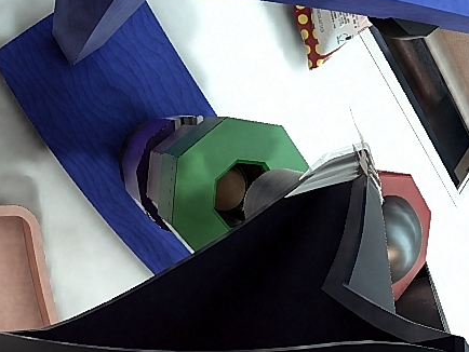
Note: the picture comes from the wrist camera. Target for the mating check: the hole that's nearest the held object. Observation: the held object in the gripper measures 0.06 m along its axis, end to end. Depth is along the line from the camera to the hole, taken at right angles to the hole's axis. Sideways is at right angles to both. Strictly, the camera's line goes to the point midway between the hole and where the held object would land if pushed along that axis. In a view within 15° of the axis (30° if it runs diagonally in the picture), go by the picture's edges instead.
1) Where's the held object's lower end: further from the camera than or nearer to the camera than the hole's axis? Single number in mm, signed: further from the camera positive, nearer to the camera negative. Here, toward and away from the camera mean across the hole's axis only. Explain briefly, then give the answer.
Leading end at (271, 203), hole at (247, 196)
Gap along the axis ≈ 32.9 mm
Pushed straight in, it lands at (230, 188)
Its miss has a component of 18.7 px nearer to the camera
Scale that way ≈ 2.24 px/mm
Offset = 18.7 / 2.24 = 8.3 mm
Final answer: -8.3

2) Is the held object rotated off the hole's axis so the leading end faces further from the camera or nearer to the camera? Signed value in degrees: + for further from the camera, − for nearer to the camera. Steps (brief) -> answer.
Leading end at (271, 203)
50 mm back along its center line: (377, 240)
If it were straight, that would be at (379, 237)
The difference has a component of 1.2 px nearer to the camera
At about 2.9 px/mm, that's 1.2 / 2.9 = 0.4 mm
Its rear end leans asin(0.4 / 50) = 0° that way
Final answer: 0

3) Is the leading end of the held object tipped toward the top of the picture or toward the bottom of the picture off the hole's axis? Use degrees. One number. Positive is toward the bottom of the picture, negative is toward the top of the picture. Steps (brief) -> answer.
Leading end at (271, 203)
50 mm back along its center line: (377, 240)
If it were straight, that would be at (379, 237)
The difference has a component of 2.6 px toward the bottom of the picture
At about 4.15 px/mm, that's 2.6 / 4.15 = 0.6 mm
Its rear end leans asin(0.6 / 50) = 1° that way, so its leading end points toward the top of the picture
Final answer: -1

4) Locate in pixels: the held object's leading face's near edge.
(243, 193)

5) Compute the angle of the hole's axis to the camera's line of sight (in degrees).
28

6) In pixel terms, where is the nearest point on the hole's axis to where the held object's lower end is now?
(291, 212)
